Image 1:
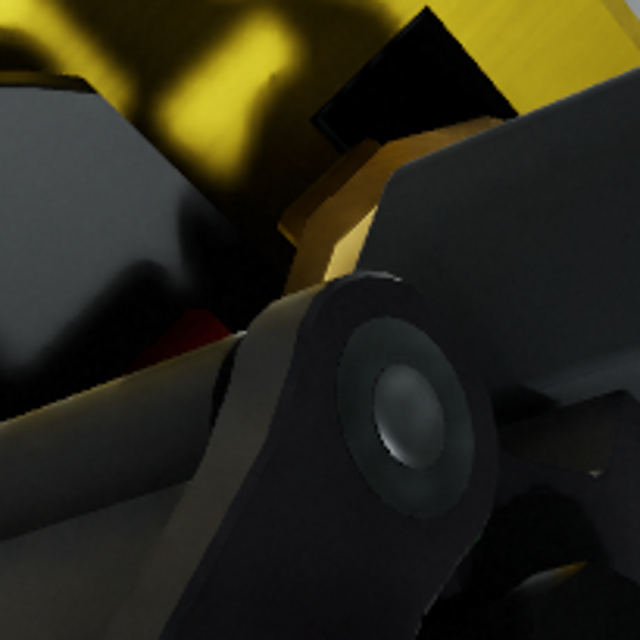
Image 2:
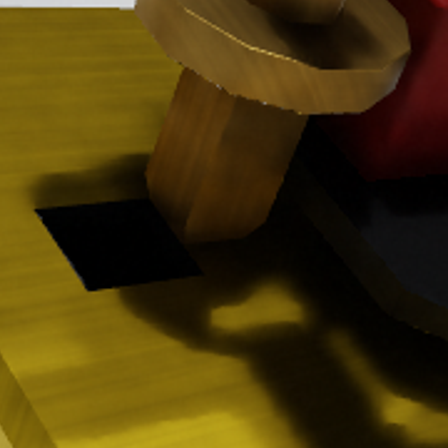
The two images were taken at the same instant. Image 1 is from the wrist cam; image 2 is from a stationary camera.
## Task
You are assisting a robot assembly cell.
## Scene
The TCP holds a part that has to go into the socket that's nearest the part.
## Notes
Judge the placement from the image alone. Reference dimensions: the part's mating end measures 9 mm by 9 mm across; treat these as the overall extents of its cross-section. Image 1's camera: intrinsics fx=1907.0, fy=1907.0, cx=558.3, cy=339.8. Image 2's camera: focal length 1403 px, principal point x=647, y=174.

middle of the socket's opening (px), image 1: x=418, y=119
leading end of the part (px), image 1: x=348, y=212
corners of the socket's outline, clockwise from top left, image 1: x=319, y=119, x=426, y=15, x=513, y=118, x=411, y=219
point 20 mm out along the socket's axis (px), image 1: x=535, y=190
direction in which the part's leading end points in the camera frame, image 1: [-0.42, -0.33, 0.84]
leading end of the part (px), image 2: x=197, y=219
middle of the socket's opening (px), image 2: x=120, y=242
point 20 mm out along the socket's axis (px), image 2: x=178, y=71
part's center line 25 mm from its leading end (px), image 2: x=278, y=10
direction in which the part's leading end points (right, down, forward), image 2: [-0.44, 0.78, 0.44]
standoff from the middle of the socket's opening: 1 mm
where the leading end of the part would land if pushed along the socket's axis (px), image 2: x=194, y=227
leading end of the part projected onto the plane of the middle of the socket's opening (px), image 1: x=344, y=208
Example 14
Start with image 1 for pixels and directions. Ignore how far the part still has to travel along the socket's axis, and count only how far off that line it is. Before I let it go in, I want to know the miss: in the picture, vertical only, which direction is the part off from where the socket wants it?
Down
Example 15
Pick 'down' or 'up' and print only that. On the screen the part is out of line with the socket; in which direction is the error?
down
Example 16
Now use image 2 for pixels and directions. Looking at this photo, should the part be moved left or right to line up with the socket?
It should be moved left.
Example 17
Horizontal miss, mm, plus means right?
6 mm
